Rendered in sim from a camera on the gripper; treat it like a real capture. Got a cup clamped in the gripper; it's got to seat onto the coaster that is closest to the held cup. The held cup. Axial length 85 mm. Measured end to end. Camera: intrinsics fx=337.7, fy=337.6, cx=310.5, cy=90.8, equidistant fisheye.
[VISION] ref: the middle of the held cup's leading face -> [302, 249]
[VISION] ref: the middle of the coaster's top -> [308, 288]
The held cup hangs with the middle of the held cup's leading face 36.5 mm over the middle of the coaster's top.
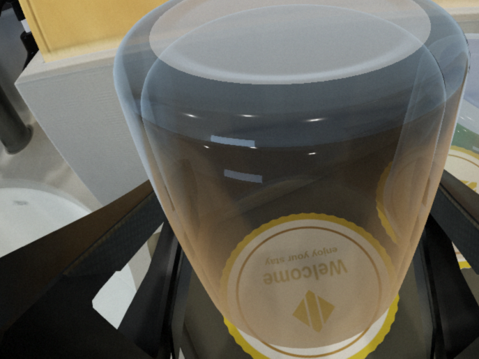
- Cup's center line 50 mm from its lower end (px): [296, 148]
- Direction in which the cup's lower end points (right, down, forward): [0.01, 0.83, 0.56]
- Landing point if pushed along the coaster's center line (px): [307, 281]
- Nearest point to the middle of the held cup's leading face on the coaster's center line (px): [304, 258]
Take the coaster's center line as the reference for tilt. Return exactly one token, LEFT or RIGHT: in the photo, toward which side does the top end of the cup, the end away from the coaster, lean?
RIGHT
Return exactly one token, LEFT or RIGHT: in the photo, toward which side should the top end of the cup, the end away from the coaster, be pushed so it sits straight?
LEFT
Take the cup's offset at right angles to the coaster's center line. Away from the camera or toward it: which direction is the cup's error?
Away from the camera.
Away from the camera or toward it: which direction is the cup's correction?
Toward the camera.
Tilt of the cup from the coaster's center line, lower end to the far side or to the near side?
Near side
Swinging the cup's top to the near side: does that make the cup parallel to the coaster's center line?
Yes
